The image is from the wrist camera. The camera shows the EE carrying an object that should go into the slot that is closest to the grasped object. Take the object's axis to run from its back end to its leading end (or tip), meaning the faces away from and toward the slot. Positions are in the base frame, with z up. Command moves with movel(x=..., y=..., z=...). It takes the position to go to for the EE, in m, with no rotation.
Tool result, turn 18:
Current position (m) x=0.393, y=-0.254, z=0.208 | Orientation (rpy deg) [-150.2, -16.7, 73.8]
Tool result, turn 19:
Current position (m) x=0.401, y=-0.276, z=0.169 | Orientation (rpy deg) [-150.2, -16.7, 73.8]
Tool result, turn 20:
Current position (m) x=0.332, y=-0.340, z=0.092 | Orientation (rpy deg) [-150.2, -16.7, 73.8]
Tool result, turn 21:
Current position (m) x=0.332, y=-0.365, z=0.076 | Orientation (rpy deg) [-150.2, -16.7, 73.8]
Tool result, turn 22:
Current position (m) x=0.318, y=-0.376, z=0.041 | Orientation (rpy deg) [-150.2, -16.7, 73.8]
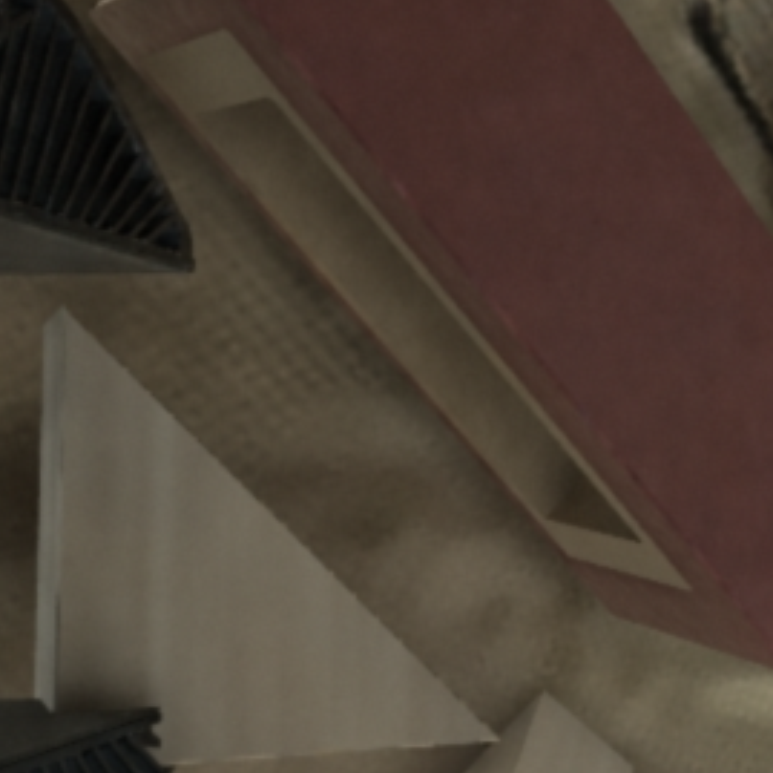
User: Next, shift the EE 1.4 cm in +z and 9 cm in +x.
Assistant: movel(x=0.408, y=-0.376, z=0.055)
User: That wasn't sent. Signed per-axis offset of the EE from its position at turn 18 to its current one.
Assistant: x=-0.075, y=-0.122, z=-0.167
